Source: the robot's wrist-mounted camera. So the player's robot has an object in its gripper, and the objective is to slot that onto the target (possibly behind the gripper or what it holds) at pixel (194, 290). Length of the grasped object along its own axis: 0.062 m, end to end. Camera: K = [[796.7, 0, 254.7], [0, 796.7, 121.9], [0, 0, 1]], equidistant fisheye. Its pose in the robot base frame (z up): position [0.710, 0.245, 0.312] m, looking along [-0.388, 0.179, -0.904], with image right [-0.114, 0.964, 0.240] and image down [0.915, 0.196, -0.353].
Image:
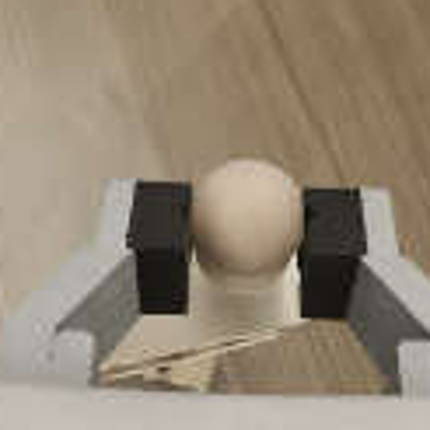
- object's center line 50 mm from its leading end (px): x=263, y=226
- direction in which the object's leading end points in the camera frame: [-0.09, 0.22, 0.97]
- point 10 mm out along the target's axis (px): x=201, y=283
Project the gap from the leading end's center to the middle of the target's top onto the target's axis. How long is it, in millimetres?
Hard to tell from nearly end-on: roughly 6 to 28 mm. A side view would help.
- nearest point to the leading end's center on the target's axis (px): x=209, y=276
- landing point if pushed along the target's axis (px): x=225, y=261
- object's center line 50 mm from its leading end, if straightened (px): x=304, y=186
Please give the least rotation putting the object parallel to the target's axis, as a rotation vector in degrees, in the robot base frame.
[-7, -10, 0]
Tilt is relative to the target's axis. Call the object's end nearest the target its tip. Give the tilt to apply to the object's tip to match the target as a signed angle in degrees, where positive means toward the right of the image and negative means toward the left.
-8.5°
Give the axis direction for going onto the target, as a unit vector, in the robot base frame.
[0.00, 0.00, -1.00]
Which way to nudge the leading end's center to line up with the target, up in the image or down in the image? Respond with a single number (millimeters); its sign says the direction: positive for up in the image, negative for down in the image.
-8.2
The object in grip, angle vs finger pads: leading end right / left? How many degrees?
left, 3.2°
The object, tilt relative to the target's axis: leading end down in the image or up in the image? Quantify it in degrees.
up, 8.8°
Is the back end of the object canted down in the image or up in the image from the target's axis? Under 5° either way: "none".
down
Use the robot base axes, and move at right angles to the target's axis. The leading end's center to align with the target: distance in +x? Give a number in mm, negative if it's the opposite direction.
+9.0
